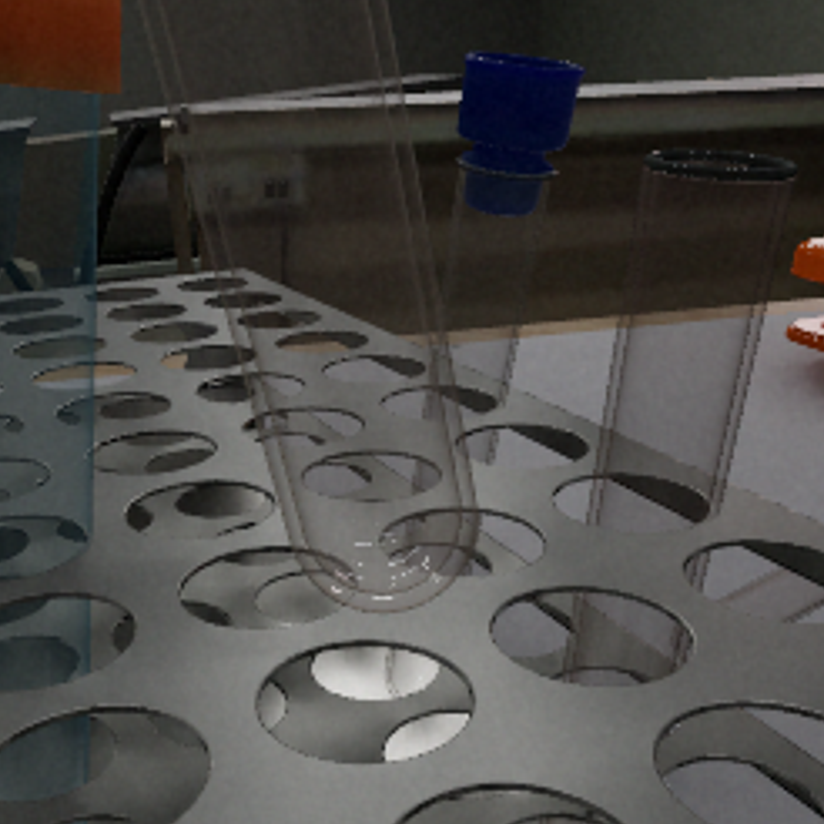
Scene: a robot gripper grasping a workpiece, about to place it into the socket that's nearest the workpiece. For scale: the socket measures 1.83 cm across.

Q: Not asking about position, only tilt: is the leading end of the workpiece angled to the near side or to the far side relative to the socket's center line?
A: Far side

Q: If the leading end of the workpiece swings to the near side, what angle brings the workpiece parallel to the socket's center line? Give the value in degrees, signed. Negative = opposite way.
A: 3

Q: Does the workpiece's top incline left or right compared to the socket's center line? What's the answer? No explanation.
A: Left

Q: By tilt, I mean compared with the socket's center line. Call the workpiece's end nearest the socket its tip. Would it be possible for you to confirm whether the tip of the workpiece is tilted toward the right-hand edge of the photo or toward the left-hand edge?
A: It is tilted toward the right-hand edge.

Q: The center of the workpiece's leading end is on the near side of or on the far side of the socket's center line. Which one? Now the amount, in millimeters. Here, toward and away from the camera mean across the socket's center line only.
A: Far side, 0.7 mm

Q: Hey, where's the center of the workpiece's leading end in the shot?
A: (400, 597)

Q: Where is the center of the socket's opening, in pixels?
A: (364, 697)

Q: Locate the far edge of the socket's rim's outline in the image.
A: (365, 640)

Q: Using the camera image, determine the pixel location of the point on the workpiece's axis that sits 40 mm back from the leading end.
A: (280, 77)

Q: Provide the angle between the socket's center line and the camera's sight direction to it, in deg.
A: 55 deg

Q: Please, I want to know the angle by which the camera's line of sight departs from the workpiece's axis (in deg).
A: 59 deg

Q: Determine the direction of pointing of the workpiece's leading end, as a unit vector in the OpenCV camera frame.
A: [0.22, 0.86, 0.46]

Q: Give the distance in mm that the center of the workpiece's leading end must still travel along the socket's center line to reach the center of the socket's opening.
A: 9.3 mm

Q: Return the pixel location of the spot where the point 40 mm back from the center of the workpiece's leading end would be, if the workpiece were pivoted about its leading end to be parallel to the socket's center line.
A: (395, 60)
